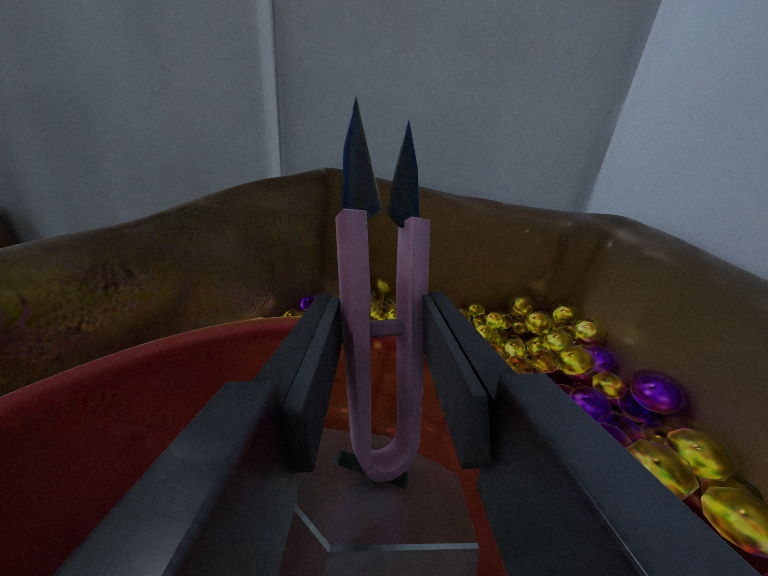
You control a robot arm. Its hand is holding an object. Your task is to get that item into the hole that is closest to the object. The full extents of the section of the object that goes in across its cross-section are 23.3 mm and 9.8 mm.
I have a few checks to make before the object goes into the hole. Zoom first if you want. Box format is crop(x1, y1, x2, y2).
crop(140, 146, 570, 576)
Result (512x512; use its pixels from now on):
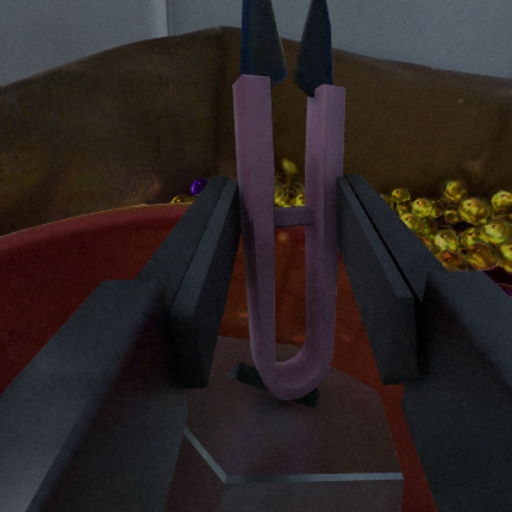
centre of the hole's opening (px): (274, 383)
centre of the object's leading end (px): (292, 385)
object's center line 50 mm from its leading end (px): (290, 190)
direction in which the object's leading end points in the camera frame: [0.01, 1.00, 0.01]
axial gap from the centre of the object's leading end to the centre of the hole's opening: 0.002 m
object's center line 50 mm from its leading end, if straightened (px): (329, 196)
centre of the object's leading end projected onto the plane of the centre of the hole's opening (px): (290, 393)

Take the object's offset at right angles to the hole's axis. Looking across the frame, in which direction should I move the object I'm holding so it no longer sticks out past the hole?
To the left.

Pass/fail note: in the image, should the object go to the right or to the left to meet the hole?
To the left

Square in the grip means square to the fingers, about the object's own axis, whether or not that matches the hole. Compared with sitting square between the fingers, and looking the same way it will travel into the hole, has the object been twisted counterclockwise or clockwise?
counterclockwise

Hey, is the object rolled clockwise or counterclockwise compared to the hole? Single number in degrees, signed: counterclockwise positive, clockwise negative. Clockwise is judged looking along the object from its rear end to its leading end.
36

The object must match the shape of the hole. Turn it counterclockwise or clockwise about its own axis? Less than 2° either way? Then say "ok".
clockwise

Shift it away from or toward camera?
Away

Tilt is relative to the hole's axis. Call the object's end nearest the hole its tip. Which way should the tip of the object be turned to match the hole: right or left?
Left

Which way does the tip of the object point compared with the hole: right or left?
Right

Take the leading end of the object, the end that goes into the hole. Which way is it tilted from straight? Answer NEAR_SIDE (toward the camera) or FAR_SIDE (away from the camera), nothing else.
FAR_SIDE
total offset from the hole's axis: 0.005 m
